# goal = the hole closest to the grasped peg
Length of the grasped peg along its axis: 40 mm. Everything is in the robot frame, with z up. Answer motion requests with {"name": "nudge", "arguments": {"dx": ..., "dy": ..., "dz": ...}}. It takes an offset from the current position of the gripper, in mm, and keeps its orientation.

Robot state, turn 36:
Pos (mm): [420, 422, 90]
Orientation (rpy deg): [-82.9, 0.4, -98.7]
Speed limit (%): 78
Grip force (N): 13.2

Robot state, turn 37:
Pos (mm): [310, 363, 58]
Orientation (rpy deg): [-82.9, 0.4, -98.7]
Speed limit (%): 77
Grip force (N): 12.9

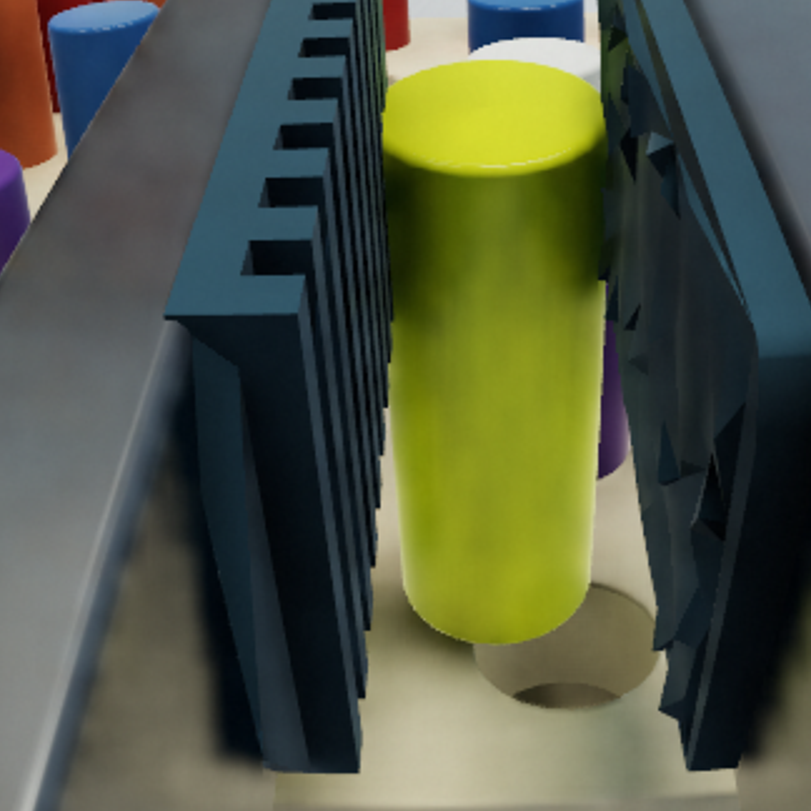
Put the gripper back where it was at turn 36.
{"name": "nudge", "arguments": {"dx": 110, "dy": 59, "dz": 32}}

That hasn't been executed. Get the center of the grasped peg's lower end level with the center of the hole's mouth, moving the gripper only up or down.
{"name": "nudge", "arguments": {"dx": 0, "dy": 0, "dz": -2}}
